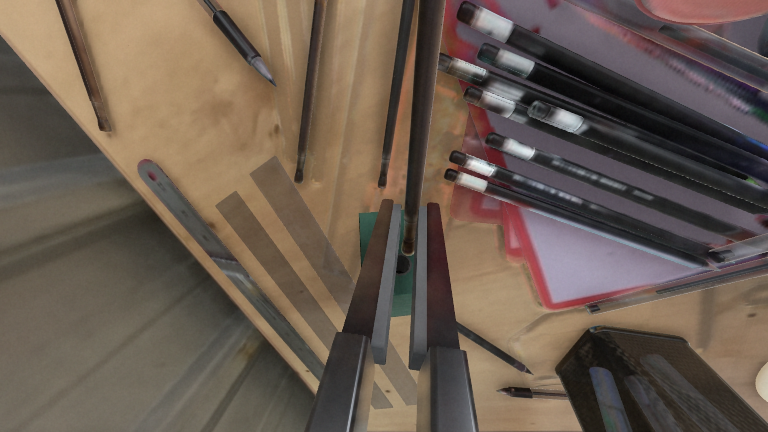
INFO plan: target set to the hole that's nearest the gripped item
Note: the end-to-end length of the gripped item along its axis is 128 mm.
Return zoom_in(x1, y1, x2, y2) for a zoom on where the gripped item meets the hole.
zoom_in(340, 190, 450, 300)
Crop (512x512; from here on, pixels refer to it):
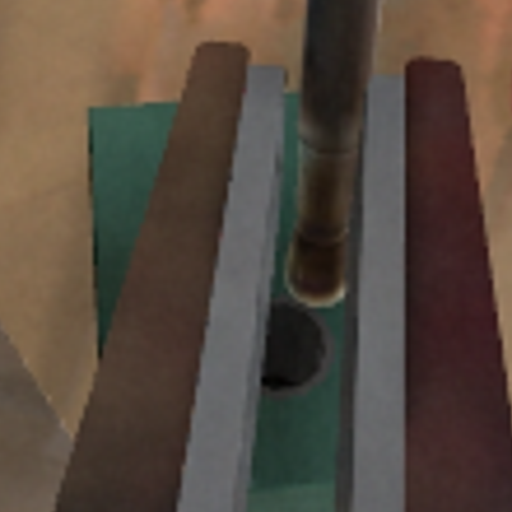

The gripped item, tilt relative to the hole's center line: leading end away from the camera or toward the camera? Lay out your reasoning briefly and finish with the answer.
If it were straight, the gripped item would be seen about 30° from end-on
It's seen about 41° from end-on
Its back end leans 41 - 30 = 11° away from the camera, so its leading end points toward the camera
Answer: Toward

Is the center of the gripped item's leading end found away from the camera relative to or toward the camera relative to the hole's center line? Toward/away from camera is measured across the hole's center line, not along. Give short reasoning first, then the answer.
Leading end at (316,282), hole at (279,345)
Gap along the axis ≈ 9.7 mm
Pushed straight in, it lands at (308,329)
Its miss has a component of 20.9 px away from the camera
Scale that way ≈ 8.98 px/mm
Offset = 20.9 / 8.98 = 2.3 mm
Answer: Away
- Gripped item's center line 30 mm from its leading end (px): (342,22)
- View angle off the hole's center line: 26°
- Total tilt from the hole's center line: 11°
